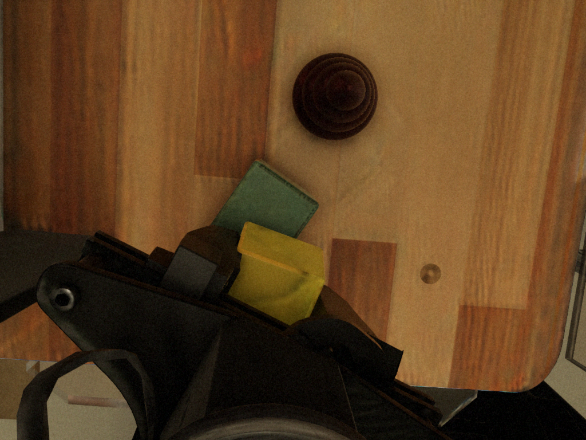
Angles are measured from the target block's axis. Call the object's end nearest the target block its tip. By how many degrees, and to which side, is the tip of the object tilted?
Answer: 2° to the right
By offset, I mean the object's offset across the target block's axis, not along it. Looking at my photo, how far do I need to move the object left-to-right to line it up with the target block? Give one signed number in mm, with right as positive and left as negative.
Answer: -11 mm
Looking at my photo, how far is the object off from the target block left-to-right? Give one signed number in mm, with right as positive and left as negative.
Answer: +11 mm
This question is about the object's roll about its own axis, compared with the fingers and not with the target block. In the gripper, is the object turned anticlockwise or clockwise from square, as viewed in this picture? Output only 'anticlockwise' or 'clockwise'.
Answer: anticlockwise
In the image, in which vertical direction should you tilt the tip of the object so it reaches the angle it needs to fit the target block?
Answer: Down
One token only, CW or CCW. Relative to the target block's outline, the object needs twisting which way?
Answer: CW
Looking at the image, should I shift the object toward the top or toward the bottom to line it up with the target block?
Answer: Shift it toward the top of the image.
